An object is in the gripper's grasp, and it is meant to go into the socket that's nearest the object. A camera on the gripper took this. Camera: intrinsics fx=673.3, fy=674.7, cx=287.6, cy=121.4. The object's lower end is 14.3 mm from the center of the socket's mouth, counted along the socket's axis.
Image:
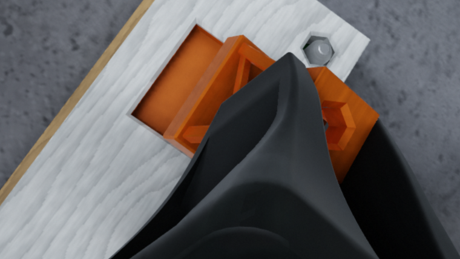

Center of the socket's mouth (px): (212, 100)
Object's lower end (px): (240, 120)
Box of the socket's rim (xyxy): [128, 19, 291, 182]
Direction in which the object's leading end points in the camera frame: [-0.51, -0.03, 0.86]
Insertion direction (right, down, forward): [-0.26, 0.14, 0.96]
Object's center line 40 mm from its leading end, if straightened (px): (279, 90)
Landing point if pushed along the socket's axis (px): (230, 128)
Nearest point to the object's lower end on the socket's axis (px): (221, 90)
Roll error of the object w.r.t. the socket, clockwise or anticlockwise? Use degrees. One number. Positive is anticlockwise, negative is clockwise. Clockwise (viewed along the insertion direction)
+1
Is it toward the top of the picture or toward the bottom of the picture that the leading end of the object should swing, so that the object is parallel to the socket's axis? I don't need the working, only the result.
Down
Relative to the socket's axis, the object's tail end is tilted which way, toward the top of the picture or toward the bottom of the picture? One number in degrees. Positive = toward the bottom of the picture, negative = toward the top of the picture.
+9
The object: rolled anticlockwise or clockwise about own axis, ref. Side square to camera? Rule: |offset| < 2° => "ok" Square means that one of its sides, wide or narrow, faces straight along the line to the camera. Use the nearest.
Clockwise
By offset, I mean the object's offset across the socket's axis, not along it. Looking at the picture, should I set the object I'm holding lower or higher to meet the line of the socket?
higher
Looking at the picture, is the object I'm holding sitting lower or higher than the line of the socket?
lower
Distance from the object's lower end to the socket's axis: 8.9 mm
